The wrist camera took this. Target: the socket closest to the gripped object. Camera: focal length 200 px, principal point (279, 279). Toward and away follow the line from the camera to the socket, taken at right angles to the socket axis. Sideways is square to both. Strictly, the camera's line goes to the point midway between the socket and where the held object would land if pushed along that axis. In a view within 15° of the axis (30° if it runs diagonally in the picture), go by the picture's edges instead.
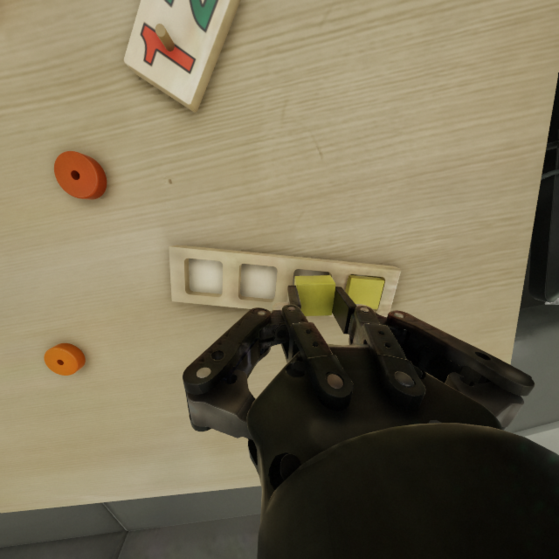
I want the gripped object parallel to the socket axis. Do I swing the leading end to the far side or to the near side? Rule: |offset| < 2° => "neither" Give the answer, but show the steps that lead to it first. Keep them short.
Leading end at (311, 291)
10 mm back along its center line: (313, 296)
If it were straight, that would be at (313, 295)
The difference has a component of 1.8 px to the far side
At about 1.12 px/mm, that's 1.8 / 1.12 = 1.6 mm
Its tail end leans asin(1.6 / 10) = 9° that way, so its leading end points to the near side
Answer: Far side
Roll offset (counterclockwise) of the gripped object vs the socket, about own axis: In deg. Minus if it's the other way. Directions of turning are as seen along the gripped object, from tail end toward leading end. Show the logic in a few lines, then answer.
Across its leading end, its midline runs from (294, 291) to (328, 290)
Matched to the socket, that would run from (294, 289) to (328, 292)
So it's rolled about 6° counterclockwise
Answer: 6
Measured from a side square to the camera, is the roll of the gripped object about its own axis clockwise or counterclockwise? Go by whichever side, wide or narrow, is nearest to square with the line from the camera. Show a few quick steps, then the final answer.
Across its leading end, its midline runs from (294, 291) to (328, 290)
Square to the camera, that would run from (295, 296) to (328, 285)
So it's rolled about 21° clockwise
Answer: Clockwise
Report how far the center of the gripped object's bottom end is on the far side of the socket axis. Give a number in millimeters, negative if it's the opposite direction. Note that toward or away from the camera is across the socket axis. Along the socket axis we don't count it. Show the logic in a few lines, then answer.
Leading end at (311, 291), socket at (310, 288)
Gap along the axis ≈ 13.7 mm
Pushed straight in, it lands at (309, 286)
Its miss has a component of 2.7 px to the near side
Scale that way ≈ 1.0 px/mm
Offset = 2.7 / 1.0 = 2.7 mm
Answer: -2.7
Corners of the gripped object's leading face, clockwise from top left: (294, 275), (330, 274), (327, 305), (293, 306)
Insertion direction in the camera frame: [0.01, -0.28, 0.96]
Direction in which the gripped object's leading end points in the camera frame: [-0.03, -0.42, 0.91]
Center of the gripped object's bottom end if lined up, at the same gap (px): (312, 293)
